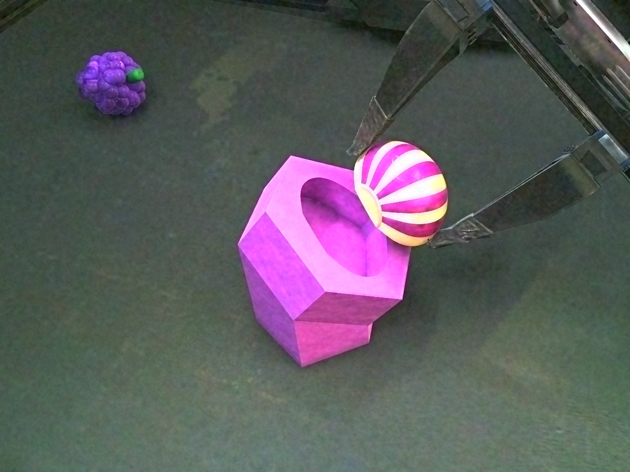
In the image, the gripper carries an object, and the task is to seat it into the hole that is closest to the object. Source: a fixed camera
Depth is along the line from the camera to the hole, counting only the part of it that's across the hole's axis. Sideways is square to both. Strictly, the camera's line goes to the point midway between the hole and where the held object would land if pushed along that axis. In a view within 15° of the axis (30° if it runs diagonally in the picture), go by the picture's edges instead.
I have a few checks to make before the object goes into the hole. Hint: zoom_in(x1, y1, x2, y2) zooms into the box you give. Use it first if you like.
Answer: zoom_in(240, 120, 470, 350)
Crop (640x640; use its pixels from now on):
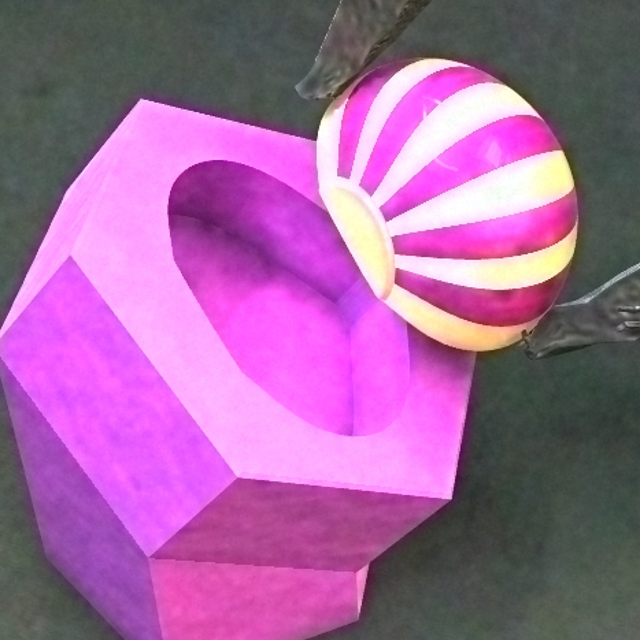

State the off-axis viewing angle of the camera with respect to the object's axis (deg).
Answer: 40

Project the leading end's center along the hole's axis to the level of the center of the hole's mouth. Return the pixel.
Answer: [364, 280]

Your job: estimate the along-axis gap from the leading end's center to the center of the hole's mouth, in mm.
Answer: 22

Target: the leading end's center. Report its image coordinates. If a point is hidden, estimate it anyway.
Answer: [434, 214]

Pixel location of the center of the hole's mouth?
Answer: [294, 292]

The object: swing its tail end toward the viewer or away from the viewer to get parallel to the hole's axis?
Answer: away

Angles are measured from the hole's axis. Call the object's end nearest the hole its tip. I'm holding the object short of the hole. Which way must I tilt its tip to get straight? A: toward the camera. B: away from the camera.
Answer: A

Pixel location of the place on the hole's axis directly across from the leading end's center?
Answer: [363, 223]

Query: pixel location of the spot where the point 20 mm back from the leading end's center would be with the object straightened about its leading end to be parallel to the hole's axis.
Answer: [503, 148]

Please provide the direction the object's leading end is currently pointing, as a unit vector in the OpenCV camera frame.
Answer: [-0.36, 0.39, 0.85]

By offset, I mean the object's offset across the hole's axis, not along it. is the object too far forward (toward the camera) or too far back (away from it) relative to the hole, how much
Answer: too far back, 18 mm
